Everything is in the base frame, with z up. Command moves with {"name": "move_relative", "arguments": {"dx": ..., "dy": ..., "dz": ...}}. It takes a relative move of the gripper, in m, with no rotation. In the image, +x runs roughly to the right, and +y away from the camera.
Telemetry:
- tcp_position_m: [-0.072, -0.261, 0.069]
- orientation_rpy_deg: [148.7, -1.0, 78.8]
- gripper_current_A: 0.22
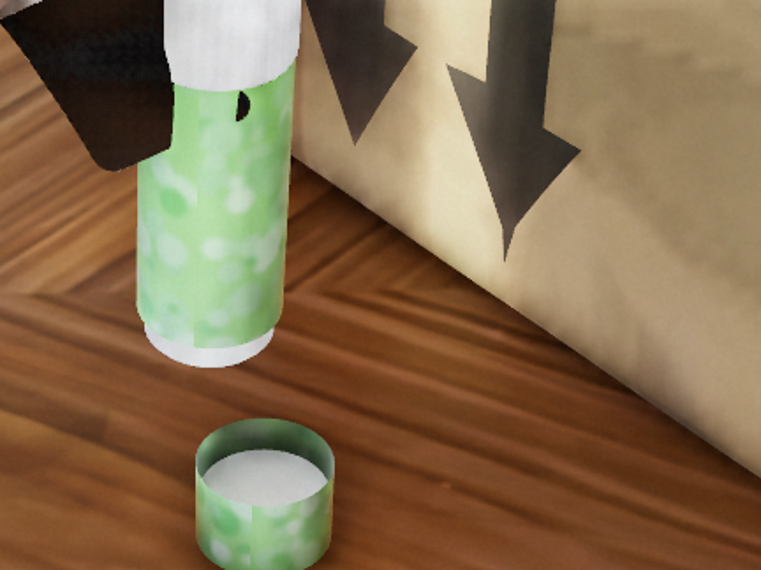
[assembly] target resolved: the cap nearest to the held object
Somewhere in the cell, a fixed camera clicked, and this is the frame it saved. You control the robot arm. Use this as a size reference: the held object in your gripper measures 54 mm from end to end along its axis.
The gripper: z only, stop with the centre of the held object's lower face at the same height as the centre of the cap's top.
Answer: {"name": "move_relative", "arguments": {"dx": 0.000, "dy": 0.000, "dz": -0.027}}
